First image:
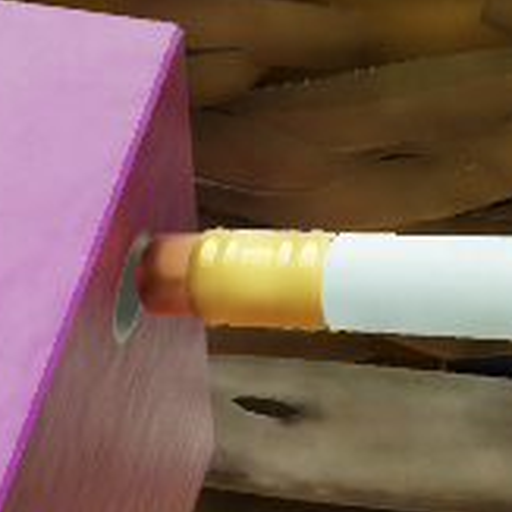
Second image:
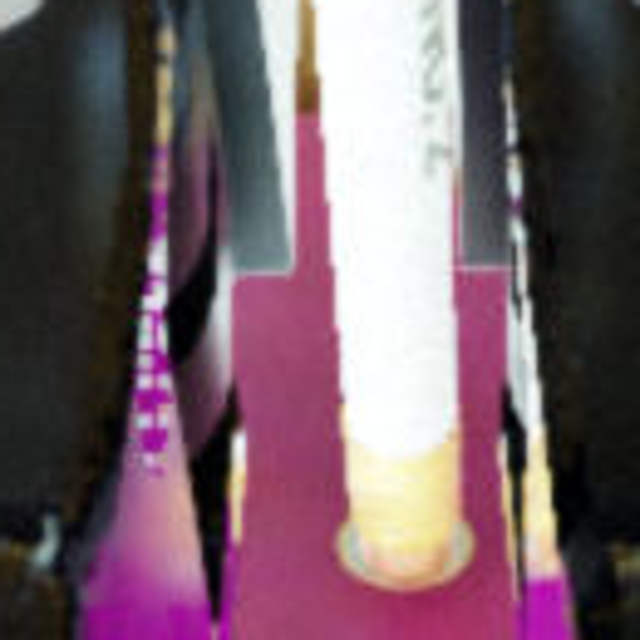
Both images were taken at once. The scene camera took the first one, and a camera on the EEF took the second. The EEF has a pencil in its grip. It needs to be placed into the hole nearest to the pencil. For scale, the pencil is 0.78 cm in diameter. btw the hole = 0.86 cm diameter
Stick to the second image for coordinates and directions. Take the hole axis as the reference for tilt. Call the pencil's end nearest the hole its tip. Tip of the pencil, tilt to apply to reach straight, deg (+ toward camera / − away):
15.2°
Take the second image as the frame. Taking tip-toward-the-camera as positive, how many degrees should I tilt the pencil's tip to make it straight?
15.2 degrees
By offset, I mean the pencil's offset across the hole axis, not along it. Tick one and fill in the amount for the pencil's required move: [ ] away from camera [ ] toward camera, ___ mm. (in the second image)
Away from camera, 3 mm
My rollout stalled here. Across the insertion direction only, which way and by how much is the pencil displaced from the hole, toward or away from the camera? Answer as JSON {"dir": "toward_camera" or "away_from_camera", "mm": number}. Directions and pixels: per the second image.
{"dir": "toward_camera", "mm": 3}
